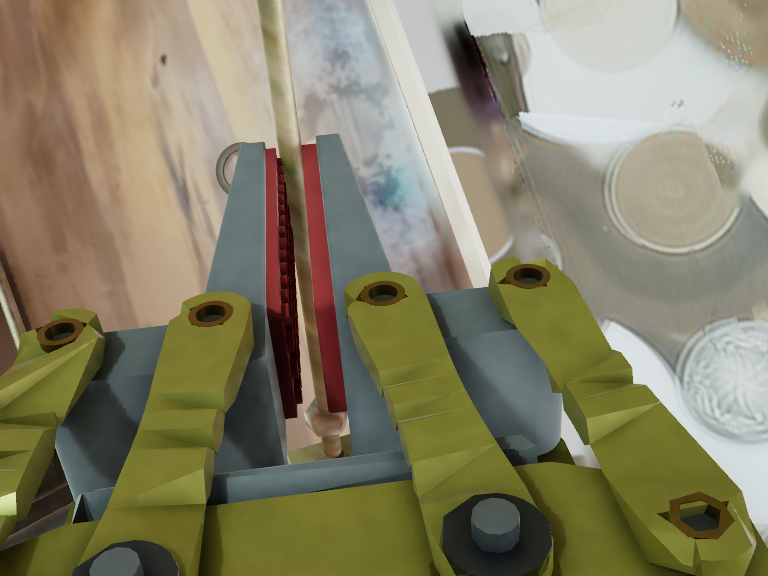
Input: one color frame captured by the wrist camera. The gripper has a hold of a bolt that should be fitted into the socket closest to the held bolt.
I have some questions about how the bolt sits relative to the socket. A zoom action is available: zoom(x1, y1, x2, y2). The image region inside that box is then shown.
zoom(240, 280, 470, 510)
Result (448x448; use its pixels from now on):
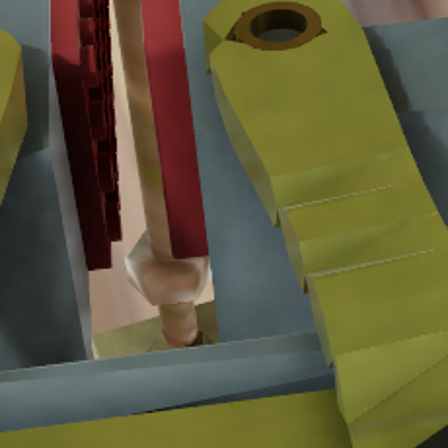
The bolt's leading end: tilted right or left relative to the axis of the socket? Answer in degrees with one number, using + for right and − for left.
-1
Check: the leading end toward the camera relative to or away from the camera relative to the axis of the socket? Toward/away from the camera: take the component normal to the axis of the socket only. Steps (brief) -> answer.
Leading end at [180, 334], socket at [181, 360]
Gap along the axis ≈ 1.4 mm
Pushed straight in, it lands at [181, 342]
Its miss has a component of 18.0 px away from the camera
Scale that way ≈ 5.28 px/mm
Offset = 18.0 / 5.28 = 3.4 mm
So: away
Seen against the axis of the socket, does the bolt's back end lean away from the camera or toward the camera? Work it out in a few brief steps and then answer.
If it were straight, the bolt would be seen about 49° from end-on
It's seen about 44° from end-on
Its back end leans 49 - 44 = 5° toward the camera, so its leading end points away from the camera
So: toward
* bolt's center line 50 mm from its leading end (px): [136, 20]
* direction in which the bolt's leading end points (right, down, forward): [0.06, 0.80, 0.60]
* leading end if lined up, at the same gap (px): [180, 352]
